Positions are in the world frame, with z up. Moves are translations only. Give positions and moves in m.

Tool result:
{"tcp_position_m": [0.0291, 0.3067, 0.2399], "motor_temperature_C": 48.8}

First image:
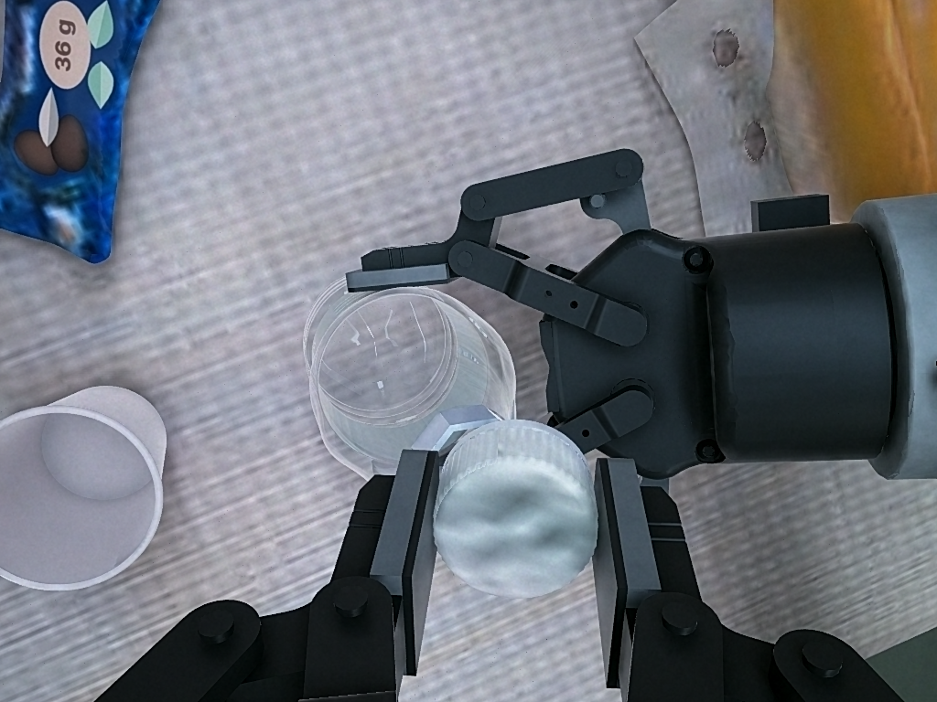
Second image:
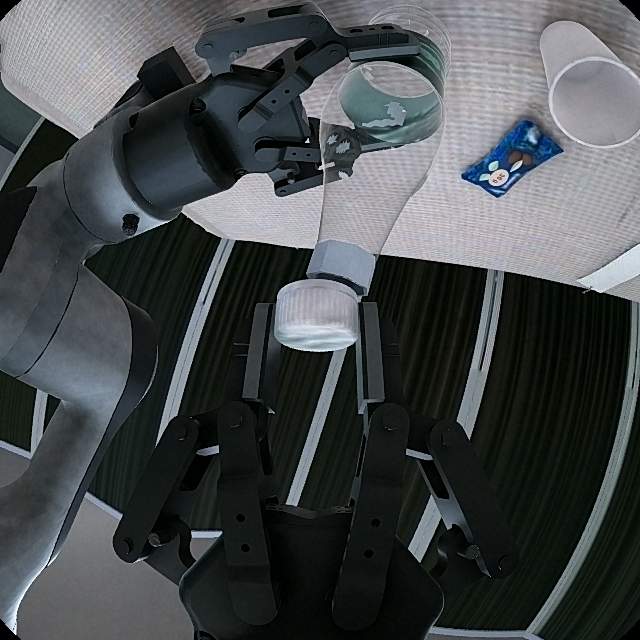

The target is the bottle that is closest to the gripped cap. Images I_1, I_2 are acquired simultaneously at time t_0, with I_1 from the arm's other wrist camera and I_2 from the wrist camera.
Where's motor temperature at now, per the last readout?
48.8 C
